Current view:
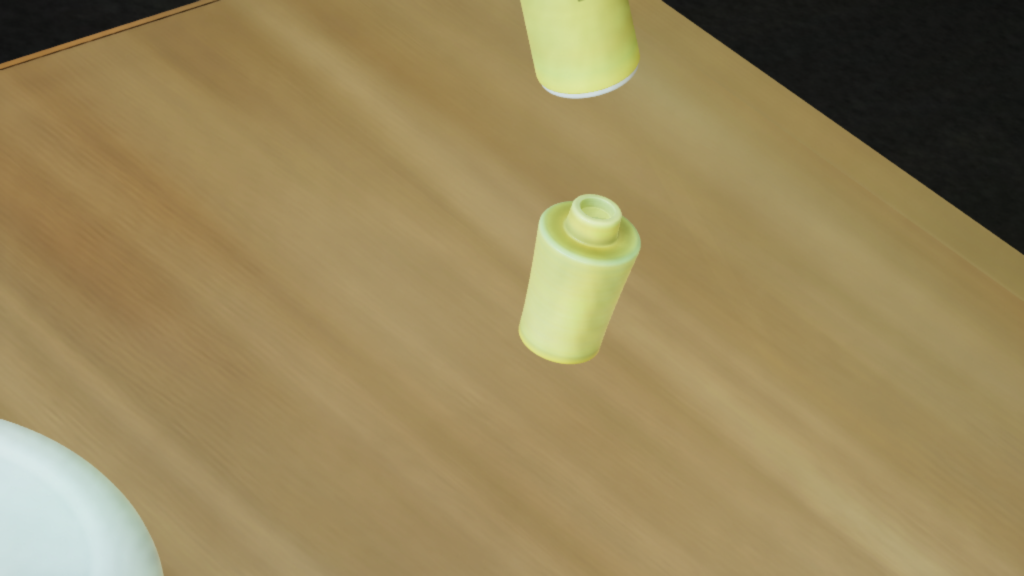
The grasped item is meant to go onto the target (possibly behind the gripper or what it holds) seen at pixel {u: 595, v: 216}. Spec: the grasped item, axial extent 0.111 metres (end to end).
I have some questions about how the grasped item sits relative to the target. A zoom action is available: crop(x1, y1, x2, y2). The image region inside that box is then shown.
crop(370, 0, 720, 350)
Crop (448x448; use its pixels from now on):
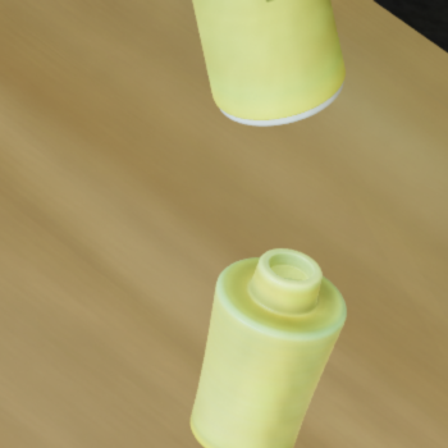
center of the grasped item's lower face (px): (281, 92)
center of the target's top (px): (288, 276)
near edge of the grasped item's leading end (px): (271, 129)
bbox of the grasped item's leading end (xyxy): [215, 55, 346, 129]
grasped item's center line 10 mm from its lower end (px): (267, 29)
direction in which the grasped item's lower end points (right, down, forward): [0.20, 0.80, 0.57]
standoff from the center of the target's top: 24.9 mm
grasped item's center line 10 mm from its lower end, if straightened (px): (298, 30)
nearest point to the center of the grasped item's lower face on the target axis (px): (332, 129)
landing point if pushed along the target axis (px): (239, 238)
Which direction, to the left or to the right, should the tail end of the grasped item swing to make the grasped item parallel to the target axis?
right
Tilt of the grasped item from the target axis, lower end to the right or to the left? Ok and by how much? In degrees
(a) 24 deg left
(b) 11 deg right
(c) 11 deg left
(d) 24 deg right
d
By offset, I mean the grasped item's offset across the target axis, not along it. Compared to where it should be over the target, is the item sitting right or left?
left
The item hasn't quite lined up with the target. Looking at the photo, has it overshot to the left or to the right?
It has overshot to the left.
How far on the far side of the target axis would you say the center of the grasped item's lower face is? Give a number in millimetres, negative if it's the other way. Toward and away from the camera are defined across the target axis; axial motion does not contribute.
5.6
